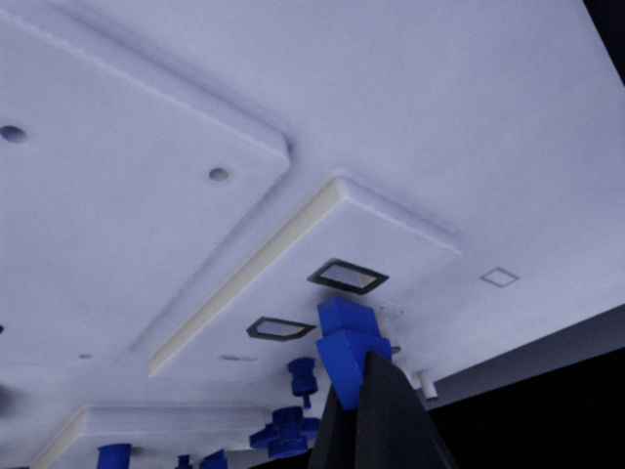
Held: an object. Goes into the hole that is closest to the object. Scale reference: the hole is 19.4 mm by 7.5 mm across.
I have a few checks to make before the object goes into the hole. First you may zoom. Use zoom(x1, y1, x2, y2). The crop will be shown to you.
zoom(220, 240, 410, 430)
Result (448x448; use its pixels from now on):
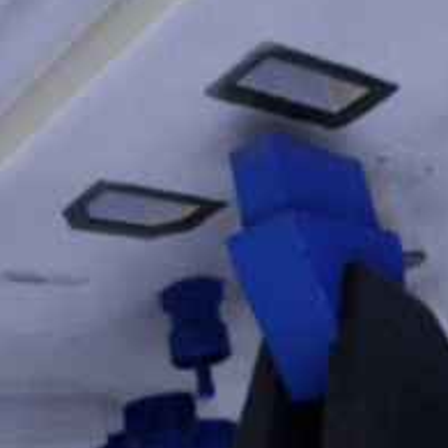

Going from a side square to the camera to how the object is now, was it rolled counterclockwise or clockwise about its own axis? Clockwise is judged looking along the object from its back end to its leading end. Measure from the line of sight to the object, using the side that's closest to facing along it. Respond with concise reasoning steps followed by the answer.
Across its leading end, its midline runs from (277, 167) to (318, 147)
Square to the camera, that would run from (271, 163) to (323, 151)
So it's rolled about 34° counterclockwise
Answer: counterclockwise

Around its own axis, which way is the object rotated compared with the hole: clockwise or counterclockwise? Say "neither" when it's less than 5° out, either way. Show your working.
Across its leading end, its midline runs from (277, 167) to (318, 147)
Matched to the hole, that would run from (279, 168) to (316, 146)
So it's rolled about 7° clockwise
Answer: clockwise

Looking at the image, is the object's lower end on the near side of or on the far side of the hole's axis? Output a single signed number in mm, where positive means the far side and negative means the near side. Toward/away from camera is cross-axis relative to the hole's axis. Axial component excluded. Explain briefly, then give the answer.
Leading end at (297, 157), hole at (305, 90)
Gap along the axis ≈ 7.7 mm
Pushed straight in, it lands at (283, 102)
Its miss has a component of 6.2 px to the far side
Scale that way ≈ 3.88 px/mm
Offset = 6.2 / 3.88 = 1.6 mm
Answer: 1.6

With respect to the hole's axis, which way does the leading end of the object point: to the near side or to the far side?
near side

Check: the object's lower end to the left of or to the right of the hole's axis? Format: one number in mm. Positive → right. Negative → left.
-3.1

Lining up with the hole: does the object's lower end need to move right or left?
right

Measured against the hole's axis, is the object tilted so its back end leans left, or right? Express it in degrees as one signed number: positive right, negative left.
-1

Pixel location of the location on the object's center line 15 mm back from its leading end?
(327, 283)

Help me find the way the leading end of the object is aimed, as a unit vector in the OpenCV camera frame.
[-0.17, -0.81, 0.56]

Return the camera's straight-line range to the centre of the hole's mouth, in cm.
10.6 cm
